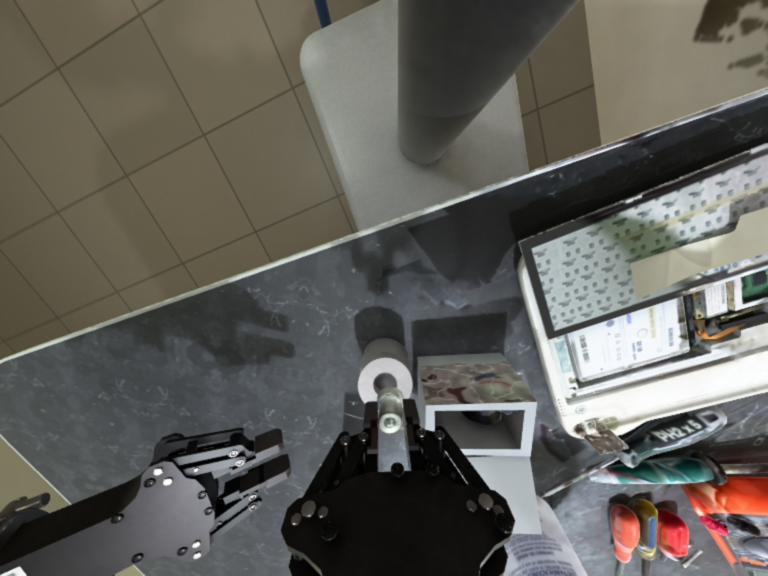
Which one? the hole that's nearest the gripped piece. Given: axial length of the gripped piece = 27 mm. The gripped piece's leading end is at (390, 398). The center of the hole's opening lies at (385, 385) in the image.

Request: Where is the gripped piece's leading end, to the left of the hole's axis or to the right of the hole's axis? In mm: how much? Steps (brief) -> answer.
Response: Leading end at (390, 398), hole at (385, 385)
Gap along the axis ≈ 36.2 mm
Pushed straight in, it lands at (387, 381)
Its miss has a component of 3.0 px to the right
Scale that way ≈ 1.12 px/mm
Offset = 3.0 / 1.12 = 2.7 mm
=> right, 2.7 mm

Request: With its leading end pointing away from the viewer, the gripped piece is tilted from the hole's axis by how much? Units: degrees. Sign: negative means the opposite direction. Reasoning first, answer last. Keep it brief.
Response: If it were straight, the gripped piece would be seen about 23° from end-on
It's seen about 36° from end-on
Its tail end leans 36 - 23 = 13° away from the viewer, so its leading end points toward the viewer
=> -13

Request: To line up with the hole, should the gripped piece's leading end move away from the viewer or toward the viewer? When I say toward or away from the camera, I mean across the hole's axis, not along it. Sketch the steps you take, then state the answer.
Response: Leading end at (390, 398), hole at (385, 385)
Gap along the axis ≈ 36.2 mm
Pushed straight in, it lands at (387, 381)
Its miss has a component of 3.1 px toward the viewer
Scale that way ≈ 1.13 px/mm
Offset = 3.1 / 1.13 = 2.7 mm
=> away
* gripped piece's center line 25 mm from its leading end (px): (393, 423)
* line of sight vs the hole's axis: 20°
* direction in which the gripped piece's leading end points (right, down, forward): [-0.04, -0.21, 0.98]
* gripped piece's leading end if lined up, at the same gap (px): (387, 402)
